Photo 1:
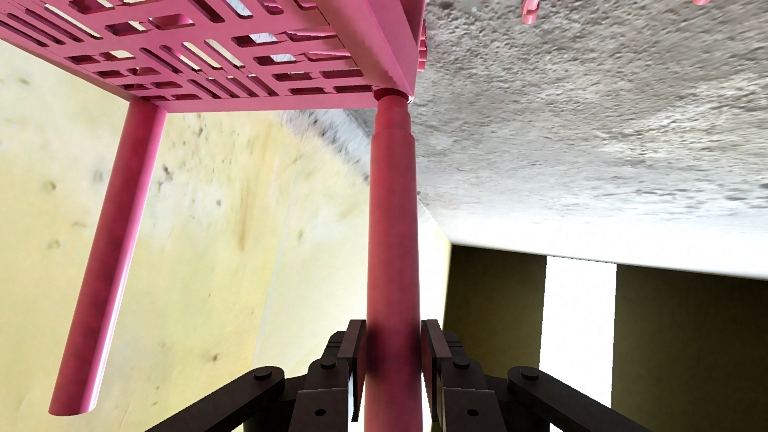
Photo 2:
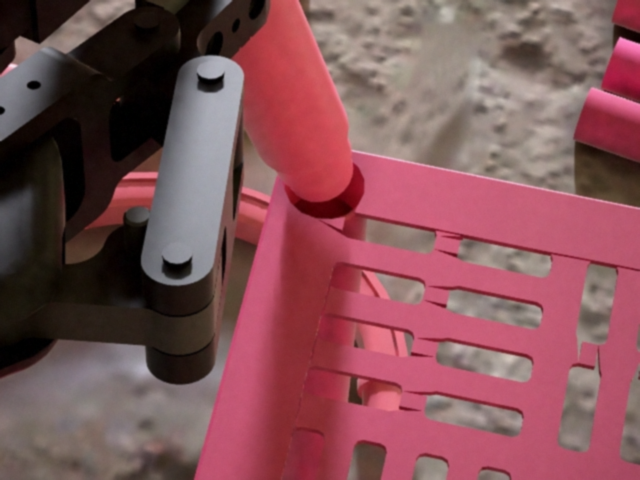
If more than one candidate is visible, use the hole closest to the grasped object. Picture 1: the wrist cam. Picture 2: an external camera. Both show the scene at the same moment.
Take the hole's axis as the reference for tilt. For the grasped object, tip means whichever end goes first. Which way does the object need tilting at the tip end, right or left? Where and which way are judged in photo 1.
Right

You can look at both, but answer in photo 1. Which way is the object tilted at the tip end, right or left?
Left

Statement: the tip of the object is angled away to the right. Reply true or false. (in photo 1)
false

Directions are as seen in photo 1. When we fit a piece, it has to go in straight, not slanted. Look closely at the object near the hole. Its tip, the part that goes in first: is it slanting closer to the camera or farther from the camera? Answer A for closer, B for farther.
B

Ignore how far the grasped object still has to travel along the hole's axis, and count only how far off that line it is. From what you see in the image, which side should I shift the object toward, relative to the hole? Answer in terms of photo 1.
The left
